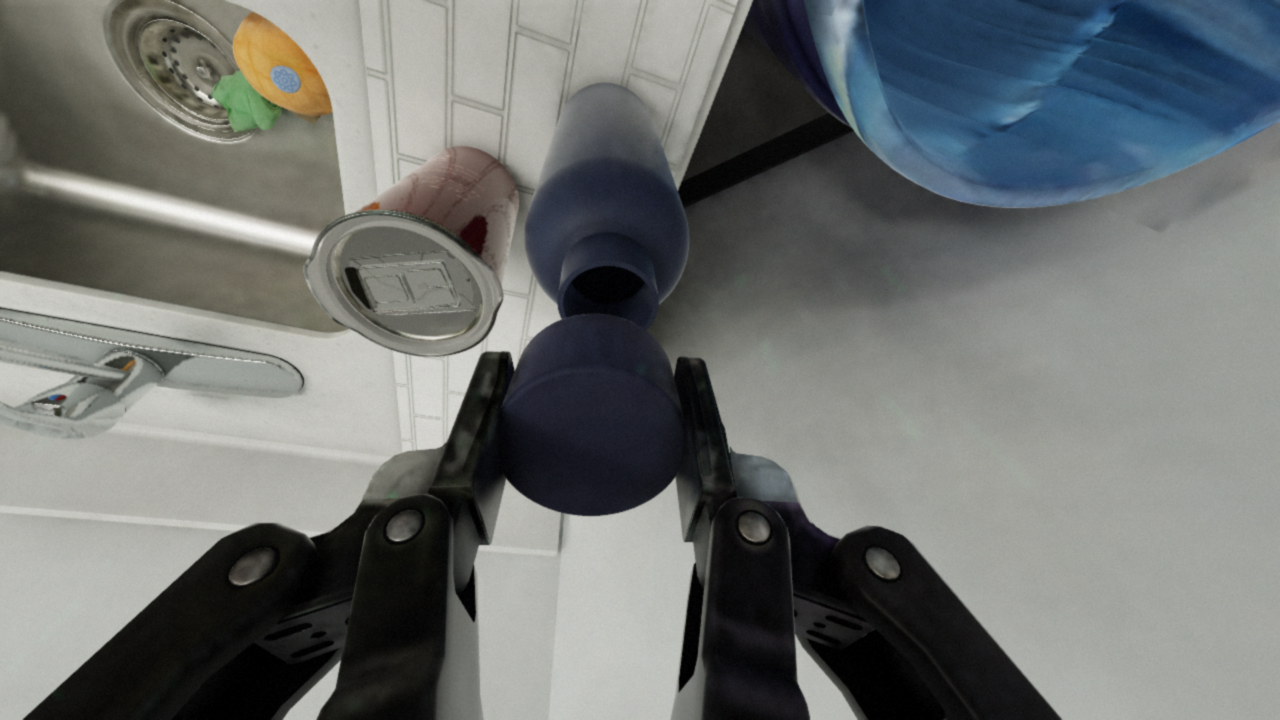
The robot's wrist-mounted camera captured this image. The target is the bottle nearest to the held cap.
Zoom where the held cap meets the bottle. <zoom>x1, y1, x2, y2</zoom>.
<zoom>450, 150, 820, 520</zoom>
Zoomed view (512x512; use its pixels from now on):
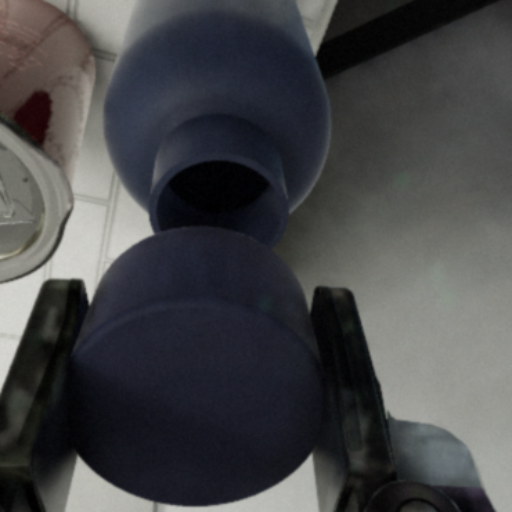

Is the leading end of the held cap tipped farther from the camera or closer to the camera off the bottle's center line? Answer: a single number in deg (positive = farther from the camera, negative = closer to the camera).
13

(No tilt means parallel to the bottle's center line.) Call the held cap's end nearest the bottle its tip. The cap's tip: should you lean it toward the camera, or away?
toward

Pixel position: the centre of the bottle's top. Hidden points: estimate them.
(219, 216)

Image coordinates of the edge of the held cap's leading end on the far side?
(201, 406)

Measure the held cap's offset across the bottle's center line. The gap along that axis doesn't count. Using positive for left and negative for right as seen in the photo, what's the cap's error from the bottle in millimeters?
+4 mm

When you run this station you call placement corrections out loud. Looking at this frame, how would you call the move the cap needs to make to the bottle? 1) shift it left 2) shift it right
2

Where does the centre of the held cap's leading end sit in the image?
(201, 323)

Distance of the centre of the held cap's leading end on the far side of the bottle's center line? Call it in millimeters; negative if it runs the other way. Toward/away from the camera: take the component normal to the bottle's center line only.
-5

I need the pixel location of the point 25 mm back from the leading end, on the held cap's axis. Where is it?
(196, 406)

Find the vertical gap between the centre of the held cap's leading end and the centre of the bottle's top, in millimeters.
44 mm

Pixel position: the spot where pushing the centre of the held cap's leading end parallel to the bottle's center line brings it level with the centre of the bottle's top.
(204, 199)

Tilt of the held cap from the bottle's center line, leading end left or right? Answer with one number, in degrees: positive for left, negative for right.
-1
